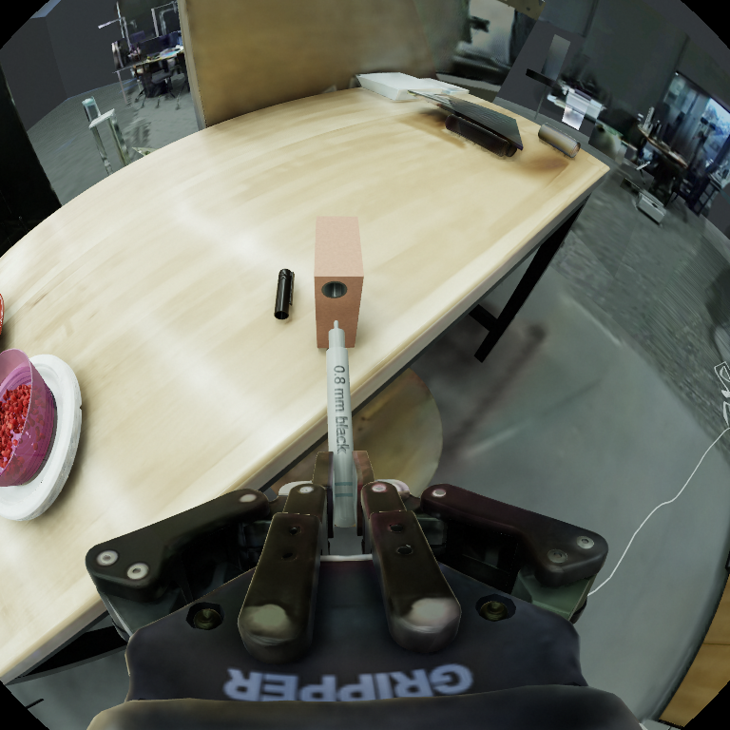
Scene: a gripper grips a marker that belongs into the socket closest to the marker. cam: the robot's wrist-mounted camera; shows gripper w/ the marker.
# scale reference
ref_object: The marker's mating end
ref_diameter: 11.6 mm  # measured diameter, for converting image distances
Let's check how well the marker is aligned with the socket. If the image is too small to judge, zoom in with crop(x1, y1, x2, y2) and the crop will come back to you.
crop(250, 250, 410, 410)
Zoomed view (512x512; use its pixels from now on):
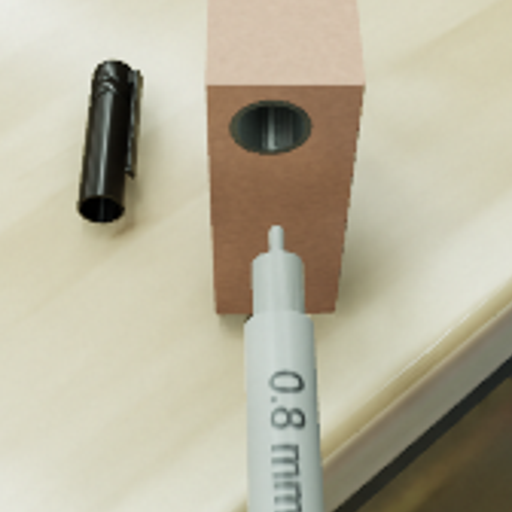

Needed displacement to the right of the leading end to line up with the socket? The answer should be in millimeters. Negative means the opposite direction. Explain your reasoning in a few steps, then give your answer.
Leading end at [276, 226], socket at [270, 128]
Gap along the axis ≈ 21.5 mm
Pushed straight in, it lands at [273, 135]
Its miss has a component of 2.6 px to the right
Scale that way ≈ 5.36 px/mm
Offset = 2.6 / 5.36 = 0.5 mm
So: -0.5

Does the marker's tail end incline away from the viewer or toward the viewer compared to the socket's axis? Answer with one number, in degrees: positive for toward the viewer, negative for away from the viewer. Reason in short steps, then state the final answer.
Leading end at [276, 226]
50 mm back along its center line: [285, 493]
If it were straight, that would be at [287, 492]
The difference has a component of 0.7 px away from the viewer
At about 2.47 px/mm, that's 0.7 / 2.47 = 0.3 mm
Its tail end leans asin(0.3 / 50) = 0° that way
So: 0

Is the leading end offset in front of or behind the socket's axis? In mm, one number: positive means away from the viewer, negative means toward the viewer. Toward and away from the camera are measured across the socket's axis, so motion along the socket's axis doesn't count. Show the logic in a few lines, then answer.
Leading end at [276, 226], socket at [270, 128]
Gap along the axis ≈ 21.5 mm
Pushed straight in, it lands at [273, 135]
Its miss has a component of 7.2 px away from the viewer
Scale that way ≈ 3.53 px/mm
Offset = 7.2 / 3.53 = 2.0 mm
So: 2.0

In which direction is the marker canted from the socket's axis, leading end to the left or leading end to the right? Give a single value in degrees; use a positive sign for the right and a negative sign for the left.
0

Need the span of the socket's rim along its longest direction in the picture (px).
68

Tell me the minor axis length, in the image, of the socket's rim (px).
45

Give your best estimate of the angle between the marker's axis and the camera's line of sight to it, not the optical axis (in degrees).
54

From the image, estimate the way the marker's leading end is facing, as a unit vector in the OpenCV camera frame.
[-0.07, -0.88, 0.47]

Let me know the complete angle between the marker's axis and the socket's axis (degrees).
0
